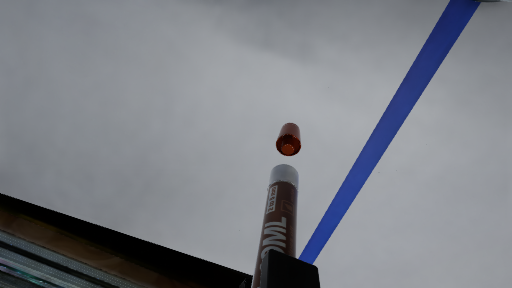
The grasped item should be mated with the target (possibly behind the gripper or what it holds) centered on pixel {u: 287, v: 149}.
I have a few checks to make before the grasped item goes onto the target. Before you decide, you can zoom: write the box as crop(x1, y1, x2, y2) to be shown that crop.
crop(220, 120, 320, 220)
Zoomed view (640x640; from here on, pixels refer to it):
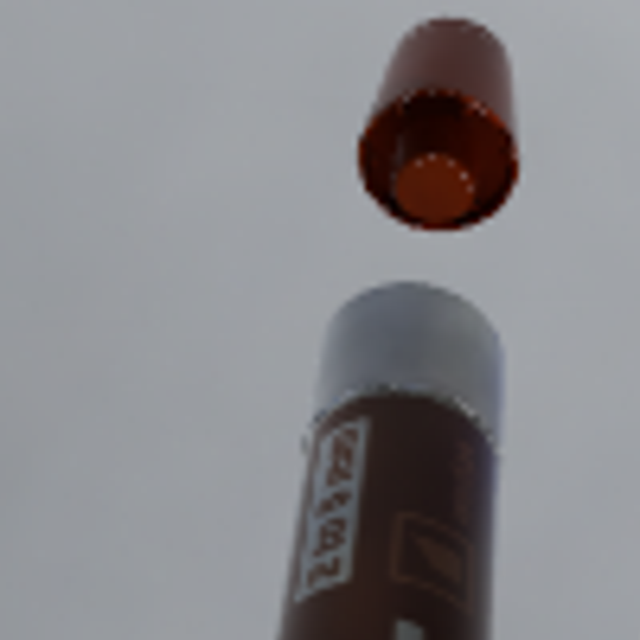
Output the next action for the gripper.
It's lined up and straight, so guide it straight on.
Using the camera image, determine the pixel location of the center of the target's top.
[433, 189]
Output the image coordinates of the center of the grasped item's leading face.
[410, 357]
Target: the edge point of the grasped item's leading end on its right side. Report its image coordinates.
[503, 370]
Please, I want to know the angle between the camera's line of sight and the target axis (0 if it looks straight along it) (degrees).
31.7°
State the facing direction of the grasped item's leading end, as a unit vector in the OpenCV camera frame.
[0.14, -0.49, 0.86]
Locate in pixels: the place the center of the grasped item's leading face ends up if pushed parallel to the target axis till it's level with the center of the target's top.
[434, 189]
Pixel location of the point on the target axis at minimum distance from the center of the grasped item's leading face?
[410, 358]
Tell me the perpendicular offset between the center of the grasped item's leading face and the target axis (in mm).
0 mm
